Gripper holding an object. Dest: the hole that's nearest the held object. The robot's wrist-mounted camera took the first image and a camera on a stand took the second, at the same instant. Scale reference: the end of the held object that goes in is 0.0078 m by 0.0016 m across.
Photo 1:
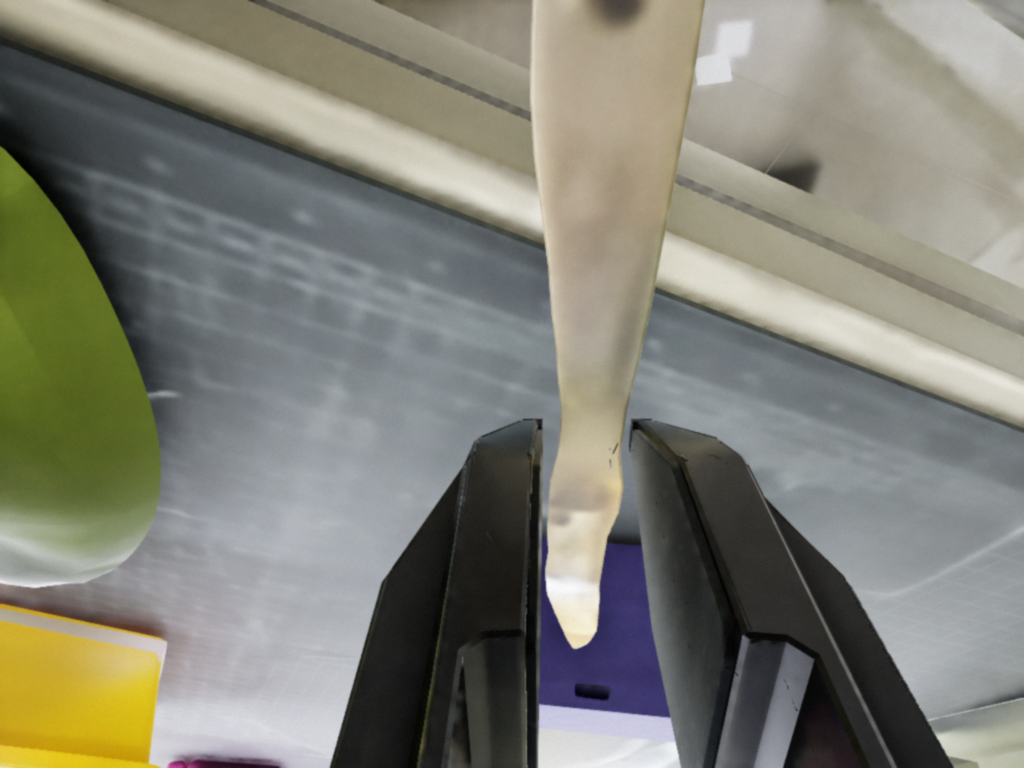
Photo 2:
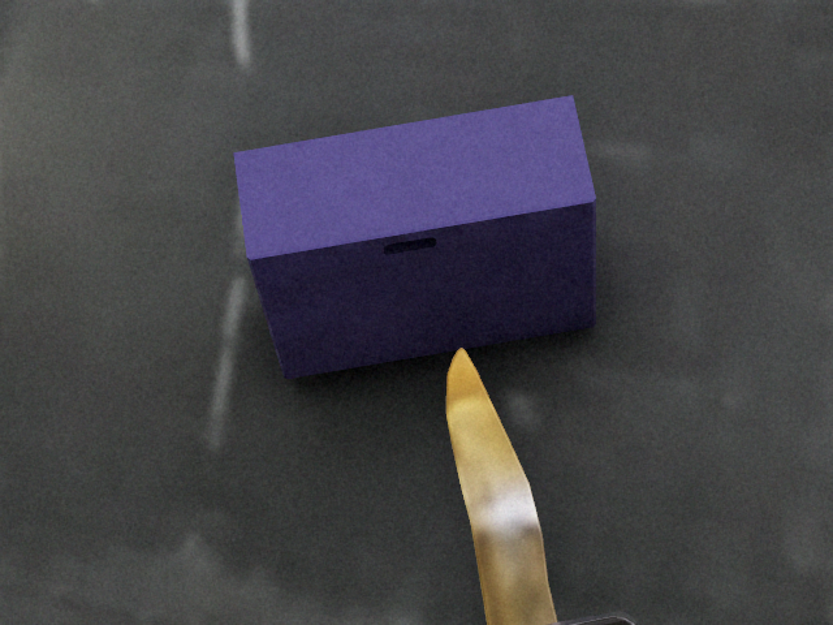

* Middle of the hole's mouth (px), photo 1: (592, 691)
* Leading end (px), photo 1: (575, 647)
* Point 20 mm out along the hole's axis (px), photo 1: (598, 666)
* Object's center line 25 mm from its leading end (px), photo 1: (579, 605)
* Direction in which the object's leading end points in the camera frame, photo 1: [0.04, 0.67, 0.74]
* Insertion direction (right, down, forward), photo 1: [0.03, 0.66, 0.75]
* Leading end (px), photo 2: (459, 347)
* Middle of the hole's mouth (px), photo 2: (409, 245)
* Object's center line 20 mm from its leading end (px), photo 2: (479, 448)
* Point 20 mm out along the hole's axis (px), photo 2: (426, 342)
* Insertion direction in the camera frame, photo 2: [-0.15, -0.87, 0.47]
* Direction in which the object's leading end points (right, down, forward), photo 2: [-0.17, -0.87, 0.46]
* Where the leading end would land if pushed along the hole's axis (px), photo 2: (442, 251)
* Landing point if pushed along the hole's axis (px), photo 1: (572, 674)
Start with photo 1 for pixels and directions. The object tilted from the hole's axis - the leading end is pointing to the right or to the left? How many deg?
1° right
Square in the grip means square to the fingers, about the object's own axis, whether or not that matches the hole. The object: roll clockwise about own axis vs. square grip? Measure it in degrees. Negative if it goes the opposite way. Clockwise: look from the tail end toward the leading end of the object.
7
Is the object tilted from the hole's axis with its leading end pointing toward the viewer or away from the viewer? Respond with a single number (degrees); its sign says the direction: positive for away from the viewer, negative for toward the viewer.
-1
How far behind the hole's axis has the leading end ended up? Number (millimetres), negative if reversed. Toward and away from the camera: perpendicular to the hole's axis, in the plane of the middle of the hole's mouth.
3.2
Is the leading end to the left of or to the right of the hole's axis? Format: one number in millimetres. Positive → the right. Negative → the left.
-6.2
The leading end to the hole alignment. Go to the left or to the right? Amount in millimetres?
6.2 mm right
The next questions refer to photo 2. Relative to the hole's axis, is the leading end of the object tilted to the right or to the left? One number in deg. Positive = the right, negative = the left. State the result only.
-1
